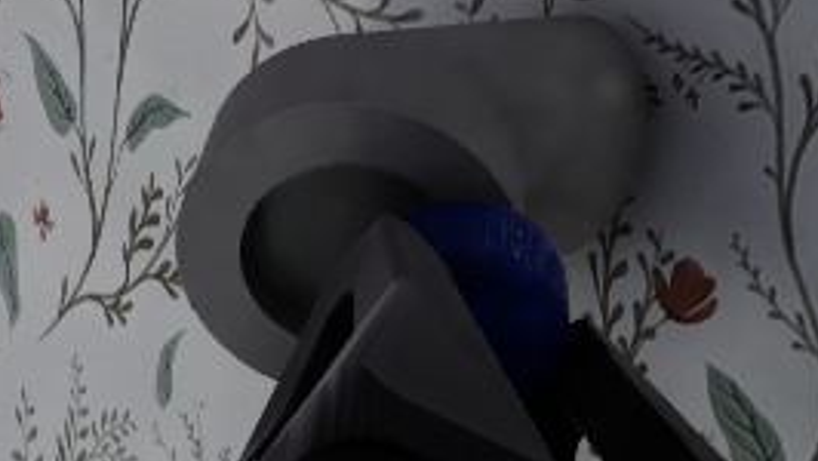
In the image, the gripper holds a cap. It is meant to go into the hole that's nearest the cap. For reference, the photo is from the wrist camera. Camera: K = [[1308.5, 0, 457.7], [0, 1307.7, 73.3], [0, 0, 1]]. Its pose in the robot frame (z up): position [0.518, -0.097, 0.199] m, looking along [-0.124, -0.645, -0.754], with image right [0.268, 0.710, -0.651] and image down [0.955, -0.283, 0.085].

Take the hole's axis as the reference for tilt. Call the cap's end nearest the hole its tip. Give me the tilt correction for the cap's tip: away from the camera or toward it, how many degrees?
Away from the camera, 3.5°

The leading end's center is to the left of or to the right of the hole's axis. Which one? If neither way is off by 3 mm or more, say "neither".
right

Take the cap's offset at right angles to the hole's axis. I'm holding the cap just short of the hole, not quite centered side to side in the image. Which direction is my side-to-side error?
Rightward.

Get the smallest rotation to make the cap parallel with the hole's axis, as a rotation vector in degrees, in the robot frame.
[0, -3, 2]

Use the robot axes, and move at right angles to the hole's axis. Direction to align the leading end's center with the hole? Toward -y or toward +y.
-y

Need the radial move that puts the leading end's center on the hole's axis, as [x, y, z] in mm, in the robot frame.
[-6.8, -10.0, 11.1]

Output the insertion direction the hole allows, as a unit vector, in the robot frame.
[-0.52, -0.45, -0.73]
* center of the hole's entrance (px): [350, 260]
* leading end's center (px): [462, 285]
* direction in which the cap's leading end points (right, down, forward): [0.00, -0.48, 0.87]
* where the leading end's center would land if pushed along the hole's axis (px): [462, 278]
